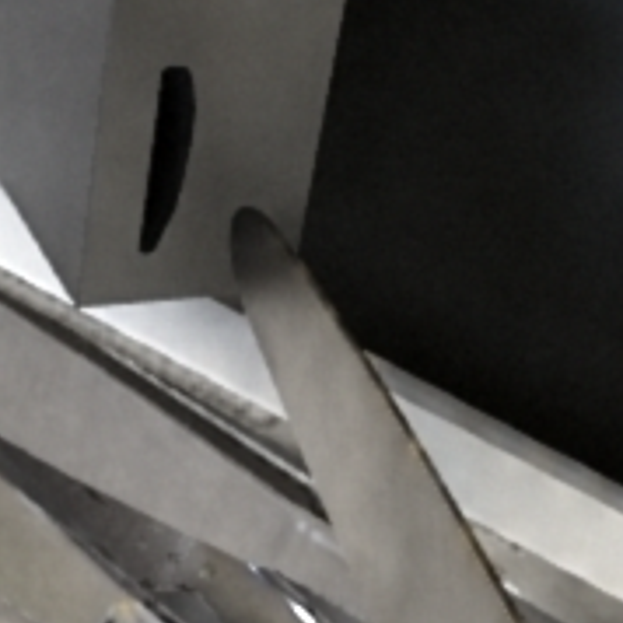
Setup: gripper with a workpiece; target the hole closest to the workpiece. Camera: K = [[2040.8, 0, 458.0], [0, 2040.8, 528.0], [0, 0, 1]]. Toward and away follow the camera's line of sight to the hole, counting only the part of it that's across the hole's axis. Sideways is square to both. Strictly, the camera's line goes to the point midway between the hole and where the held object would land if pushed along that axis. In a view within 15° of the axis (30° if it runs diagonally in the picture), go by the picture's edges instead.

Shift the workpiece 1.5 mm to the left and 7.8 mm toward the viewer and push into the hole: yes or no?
No. Swing the workpiece's tail end 5° to the right, pivoting on its leading end. Then make that move, and guide it straight in.
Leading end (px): x=234, y=223
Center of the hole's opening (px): x=169, y=162
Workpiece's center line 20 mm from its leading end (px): x=307, y=357
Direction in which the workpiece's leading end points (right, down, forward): [-0.37, -0.65, 0.66]
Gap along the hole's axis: 2.4 mm
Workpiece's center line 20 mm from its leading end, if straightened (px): x=327, y=349
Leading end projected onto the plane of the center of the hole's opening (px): x=224, y=210
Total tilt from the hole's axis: 5°
